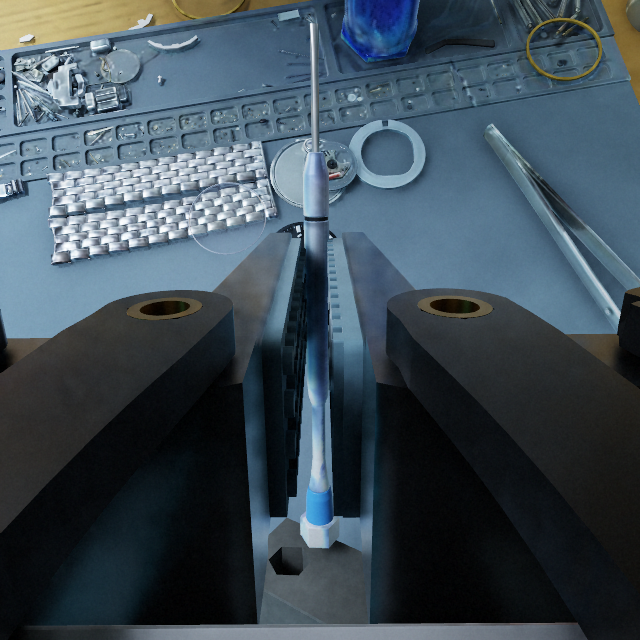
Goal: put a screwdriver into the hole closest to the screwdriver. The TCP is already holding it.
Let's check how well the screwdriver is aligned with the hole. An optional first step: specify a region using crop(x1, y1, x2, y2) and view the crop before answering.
crop(230, 400, 430, 600)
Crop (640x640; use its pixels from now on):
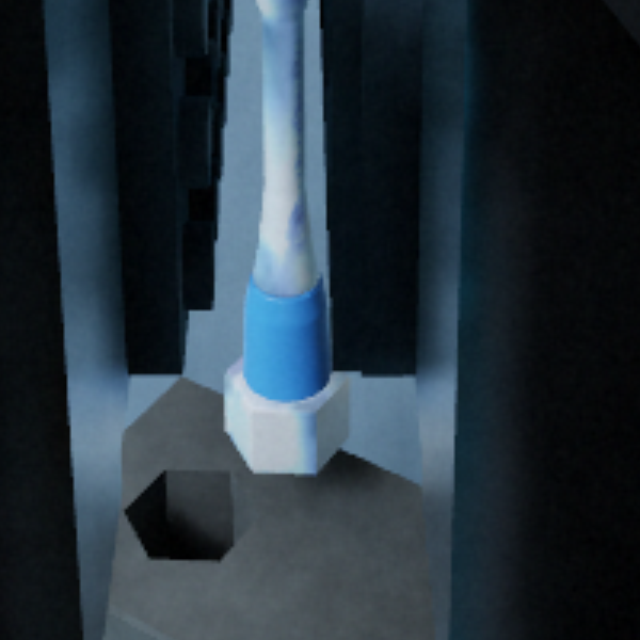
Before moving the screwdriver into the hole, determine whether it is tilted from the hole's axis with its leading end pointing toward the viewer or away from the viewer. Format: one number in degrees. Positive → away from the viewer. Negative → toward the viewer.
-1
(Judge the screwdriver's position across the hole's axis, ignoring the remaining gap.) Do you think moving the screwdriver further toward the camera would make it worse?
No
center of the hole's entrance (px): (191, 514)
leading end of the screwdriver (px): (287, 436)
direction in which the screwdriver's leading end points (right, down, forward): [0.01, 0.95, 0.32]
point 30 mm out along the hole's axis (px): (174, 177)
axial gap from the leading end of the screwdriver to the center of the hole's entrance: 5 mm
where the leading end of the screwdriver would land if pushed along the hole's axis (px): (289, 484)
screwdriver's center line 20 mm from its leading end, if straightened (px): (282, 216)
